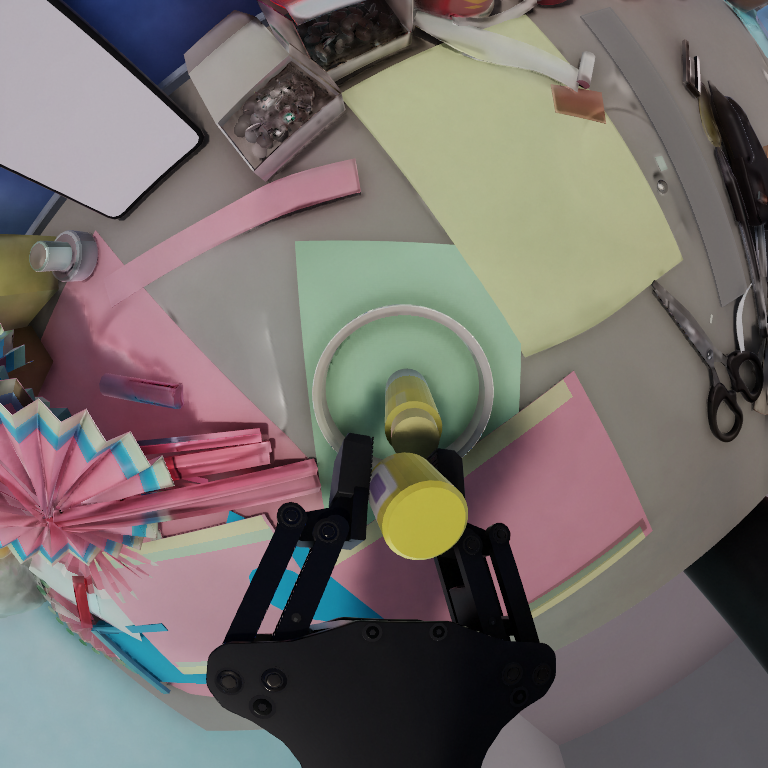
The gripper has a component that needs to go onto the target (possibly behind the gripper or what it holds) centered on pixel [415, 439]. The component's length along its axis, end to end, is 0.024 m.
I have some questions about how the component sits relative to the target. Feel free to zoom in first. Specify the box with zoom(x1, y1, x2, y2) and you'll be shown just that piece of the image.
zoom(250, 370, 490, 610)
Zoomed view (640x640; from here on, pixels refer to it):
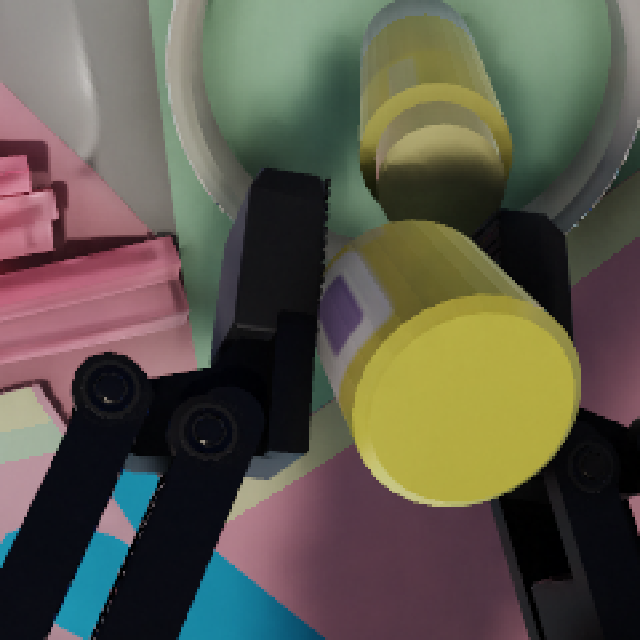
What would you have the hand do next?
Swing the component's back end 13° left and 7° away from the camera, pivoting on its leading end. Shift the component 5.7 mm right and 4.7 mm towards the camera. Then slide it straight on.
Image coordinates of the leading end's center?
(406, 312)
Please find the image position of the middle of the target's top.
(441, 185)
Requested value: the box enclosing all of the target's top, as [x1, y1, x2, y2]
[376, 124, 506, 243]
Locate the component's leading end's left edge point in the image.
(310, 331)
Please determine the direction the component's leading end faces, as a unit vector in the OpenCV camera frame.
[-0.20, -0.10, 0.97]
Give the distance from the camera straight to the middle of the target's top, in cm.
12.6 cm
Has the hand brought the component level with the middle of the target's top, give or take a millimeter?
No
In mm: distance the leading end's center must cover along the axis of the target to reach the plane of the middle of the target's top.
22.2 mm
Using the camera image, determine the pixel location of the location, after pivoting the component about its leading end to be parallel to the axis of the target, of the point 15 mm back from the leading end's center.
(411, 391)
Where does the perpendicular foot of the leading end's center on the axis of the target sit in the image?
(455, 267)
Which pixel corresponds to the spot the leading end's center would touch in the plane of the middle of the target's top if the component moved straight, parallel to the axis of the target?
(400, 224)
